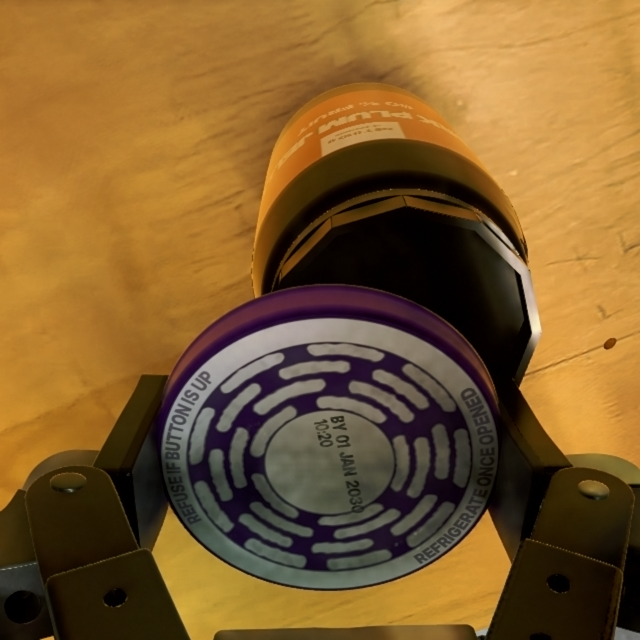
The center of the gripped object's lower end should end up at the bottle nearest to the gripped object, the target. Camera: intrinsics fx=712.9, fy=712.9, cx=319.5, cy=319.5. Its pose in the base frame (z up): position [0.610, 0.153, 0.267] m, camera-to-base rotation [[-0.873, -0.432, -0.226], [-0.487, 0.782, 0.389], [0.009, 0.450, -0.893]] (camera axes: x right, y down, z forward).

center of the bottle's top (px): x=403, y=337
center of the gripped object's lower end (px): x=329, y=437
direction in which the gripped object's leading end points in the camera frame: [0.00, -0.45, 0.89]
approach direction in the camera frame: [-0.01, -0.45, 0.89]
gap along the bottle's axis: 21.5 mm
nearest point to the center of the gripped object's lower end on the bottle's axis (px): x=416, y=390
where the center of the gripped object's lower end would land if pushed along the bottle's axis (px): x=327, y=380
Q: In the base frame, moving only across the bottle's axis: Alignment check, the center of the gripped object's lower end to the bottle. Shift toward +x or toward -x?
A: -x
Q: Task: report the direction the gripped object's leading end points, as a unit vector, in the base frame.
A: [-0.01, -0.01, -1.00]
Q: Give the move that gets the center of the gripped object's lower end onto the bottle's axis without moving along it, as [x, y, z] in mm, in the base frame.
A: [-9.3, -17.4, 0.0]
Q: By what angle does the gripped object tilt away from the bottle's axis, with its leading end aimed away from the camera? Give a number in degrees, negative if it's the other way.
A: 0
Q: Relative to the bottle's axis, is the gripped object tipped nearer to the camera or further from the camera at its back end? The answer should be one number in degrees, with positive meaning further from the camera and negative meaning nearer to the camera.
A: 0
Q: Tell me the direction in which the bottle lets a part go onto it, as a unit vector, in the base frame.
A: [0.00, 0.00, -1.00]
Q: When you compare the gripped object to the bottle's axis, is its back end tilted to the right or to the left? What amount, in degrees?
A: 1° left
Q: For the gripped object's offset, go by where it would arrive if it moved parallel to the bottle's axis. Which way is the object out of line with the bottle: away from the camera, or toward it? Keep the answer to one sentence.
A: It is out of line away from the camera.
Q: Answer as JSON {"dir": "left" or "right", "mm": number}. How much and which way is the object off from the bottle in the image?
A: {"dir": "left", "mm": 17.9}
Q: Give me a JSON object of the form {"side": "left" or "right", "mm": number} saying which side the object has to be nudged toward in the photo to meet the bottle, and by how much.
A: {"side": "right", "mm": 17.9}
